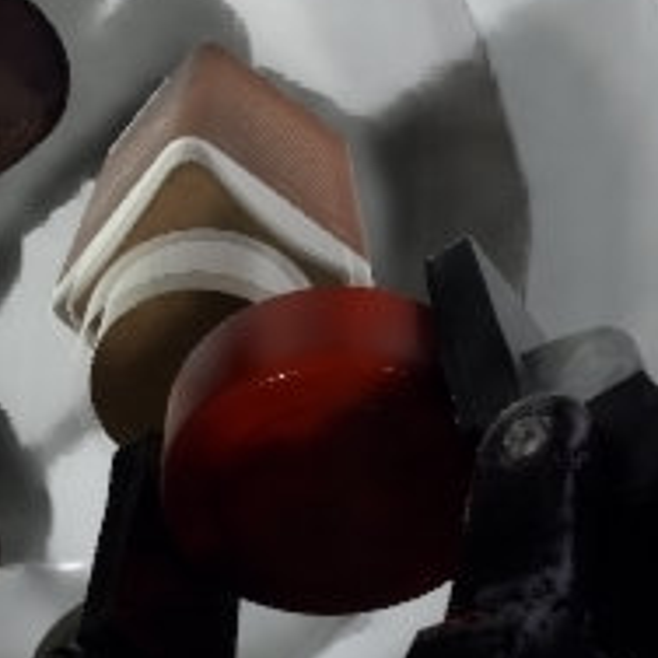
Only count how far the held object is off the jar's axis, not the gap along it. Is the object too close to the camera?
Yes.

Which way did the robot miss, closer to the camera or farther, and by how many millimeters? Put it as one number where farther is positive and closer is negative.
-3.9 mm

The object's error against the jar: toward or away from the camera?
Toward

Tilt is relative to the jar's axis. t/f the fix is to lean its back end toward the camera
true

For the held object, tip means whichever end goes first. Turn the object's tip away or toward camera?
away

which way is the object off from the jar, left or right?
right
